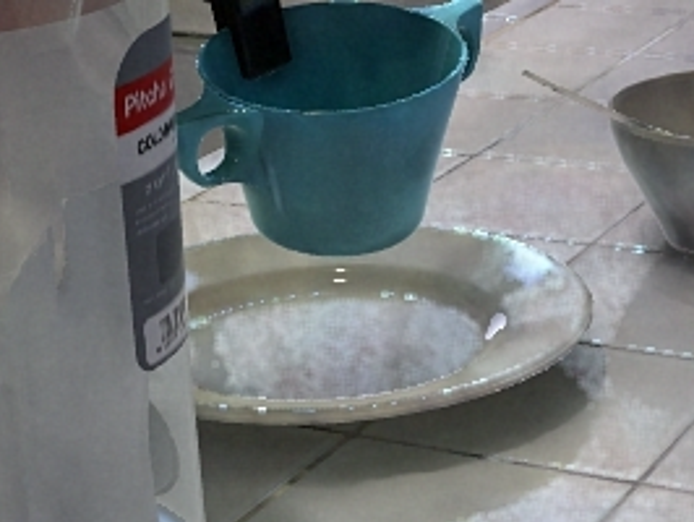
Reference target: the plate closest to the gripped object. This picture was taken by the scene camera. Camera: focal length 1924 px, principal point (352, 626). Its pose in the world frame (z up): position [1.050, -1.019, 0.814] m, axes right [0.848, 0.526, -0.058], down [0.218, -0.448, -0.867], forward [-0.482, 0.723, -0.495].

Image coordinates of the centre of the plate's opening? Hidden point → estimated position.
(323, 306)

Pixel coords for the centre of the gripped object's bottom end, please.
(339, 216)

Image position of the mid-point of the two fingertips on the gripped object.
(260, 71)

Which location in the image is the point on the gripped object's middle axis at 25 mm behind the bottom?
(337, 155)

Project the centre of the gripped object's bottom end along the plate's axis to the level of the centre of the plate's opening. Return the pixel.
(345, 305)

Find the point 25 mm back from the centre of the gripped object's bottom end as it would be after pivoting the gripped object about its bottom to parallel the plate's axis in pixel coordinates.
(335, 151)

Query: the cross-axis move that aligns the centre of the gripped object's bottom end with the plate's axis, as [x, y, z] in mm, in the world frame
[-7.7, -4.2, 0.0]

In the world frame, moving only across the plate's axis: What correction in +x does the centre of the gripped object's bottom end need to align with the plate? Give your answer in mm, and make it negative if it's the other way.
-8

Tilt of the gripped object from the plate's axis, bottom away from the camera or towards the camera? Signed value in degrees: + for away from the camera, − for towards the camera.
9

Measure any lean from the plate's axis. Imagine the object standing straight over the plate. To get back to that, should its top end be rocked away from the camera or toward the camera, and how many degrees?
Away from the camera, 9 degrees.

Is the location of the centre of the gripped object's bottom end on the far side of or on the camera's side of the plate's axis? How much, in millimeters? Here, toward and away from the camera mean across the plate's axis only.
Unclear from this view: probably between 7 mm to the camera's side and 6 mm to the far side. A closer look or another angle would help.

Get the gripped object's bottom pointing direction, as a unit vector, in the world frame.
[-0.11, 0.12, -0.99]

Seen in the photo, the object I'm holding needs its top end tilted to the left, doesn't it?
Yes

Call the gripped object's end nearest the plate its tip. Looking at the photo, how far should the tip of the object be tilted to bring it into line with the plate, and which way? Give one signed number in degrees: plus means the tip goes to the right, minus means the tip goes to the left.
2°
